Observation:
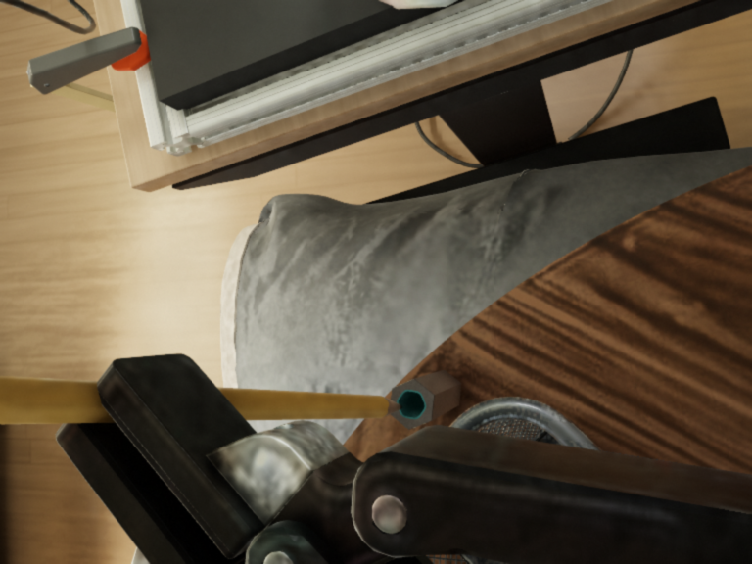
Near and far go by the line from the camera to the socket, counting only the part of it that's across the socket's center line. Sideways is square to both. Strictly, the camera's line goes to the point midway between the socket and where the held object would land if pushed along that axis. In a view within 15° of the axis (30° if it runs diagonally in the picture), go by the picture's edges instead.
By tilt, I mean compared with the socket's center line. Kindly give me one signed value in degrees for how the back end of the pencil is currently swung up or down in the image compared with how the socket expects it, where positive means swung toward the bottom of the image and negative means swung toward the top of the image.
-9°
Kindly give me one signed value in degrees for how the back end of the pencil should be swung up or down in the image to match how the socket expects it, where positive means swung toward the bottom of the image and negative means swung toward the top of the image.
+9°
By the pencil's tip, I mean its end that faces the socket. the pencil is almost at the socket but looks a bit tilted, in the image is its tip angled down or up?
its tip is angled down.
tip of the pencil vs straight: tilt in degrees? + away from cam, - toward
-4°
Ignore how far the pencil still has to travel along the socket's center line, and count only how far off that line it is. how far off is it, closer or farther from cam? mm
farther, 2.5 mm
